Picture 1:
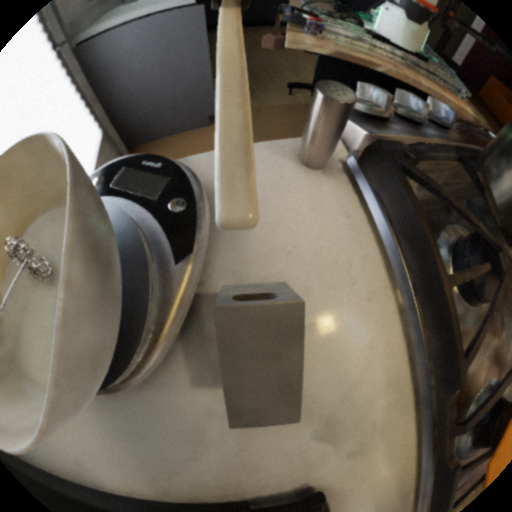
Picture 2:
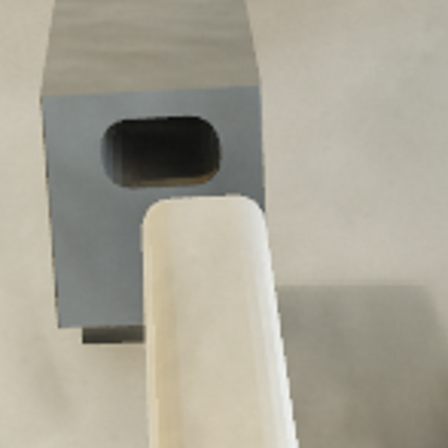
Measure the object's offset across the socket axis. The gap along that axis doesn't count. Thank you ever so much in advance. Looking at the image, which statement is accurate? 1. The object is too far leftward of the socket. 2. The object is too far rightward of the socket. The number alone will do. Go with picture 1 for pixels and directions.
1
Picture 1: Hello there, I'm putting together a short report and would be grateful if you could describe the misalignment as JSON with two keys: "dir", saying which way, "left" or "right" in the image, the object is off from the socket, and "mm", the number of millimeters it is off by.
{"dir": "left", "mm": 4.9}
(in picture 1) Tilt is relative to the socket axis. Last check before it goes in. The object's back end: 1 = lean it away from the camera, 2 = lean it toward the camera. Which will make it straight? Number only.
2
